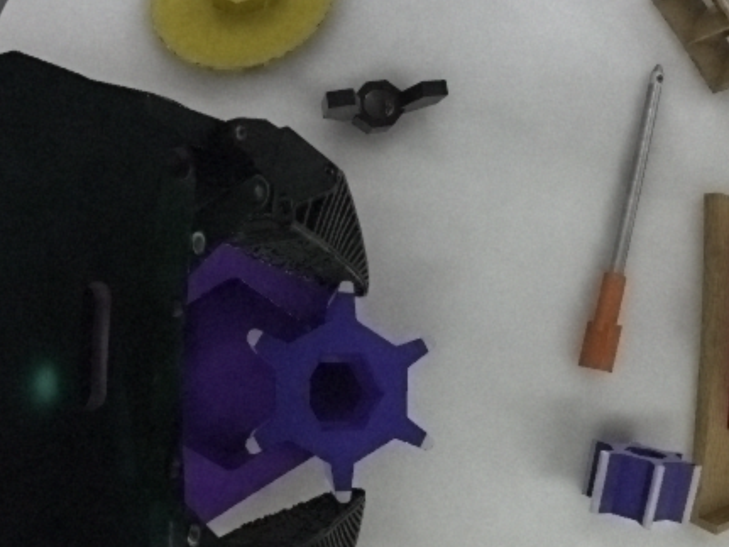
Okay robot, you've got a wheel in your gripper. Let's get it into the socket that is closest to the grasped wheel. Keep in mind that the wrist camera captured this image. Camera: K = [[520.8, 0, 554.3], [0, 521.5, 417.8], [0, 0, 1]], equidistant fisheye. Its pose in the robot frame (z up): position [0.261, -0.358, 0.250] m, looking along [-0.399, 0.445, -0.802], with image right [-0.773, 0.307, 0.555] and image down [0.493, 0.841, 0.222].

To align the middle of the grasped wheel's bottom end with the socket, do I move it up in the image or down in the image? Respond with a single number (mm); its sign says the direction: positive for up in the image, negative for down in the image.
10
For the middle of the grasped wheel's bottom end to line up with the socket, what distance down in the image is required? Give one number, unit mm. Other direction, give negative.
-10
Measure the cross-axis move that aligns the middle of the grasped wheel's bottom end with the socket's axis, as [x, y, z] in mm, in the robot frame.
[32.7, -23.6, 0.0]
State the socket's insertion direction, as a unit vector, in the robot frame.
[0.00, 0.00, -1.00]
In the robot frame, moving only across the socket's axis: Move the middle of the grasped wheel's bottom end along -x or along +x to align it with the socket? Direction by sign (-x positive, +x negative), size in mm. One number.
-33
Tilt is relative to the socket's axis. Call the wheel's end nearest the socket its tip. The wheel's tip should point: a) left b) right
a
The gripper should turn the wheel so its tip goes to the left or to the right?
So the tip goes to the left.
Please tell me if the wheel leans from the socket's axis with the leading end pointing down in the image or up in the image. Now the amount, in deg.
11 degrees down
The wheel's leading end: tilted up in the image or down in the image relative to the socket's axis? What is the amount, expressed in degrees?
11 degrees down
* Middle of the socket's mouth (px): [229, 376]
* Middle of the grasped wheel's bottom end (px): [330, 391]
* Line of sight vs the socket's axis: 9 degrees
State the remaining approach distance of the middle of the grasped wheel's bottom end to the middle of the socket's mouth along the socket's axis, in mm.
Can't tell exactly when looking along the axis: probably 1 to 23 mm. A side view would help.
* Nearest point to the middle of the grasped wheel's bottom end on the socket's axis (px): [229, 380]
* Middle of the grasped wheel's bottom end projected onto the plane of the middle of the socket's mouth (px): [326, 387]
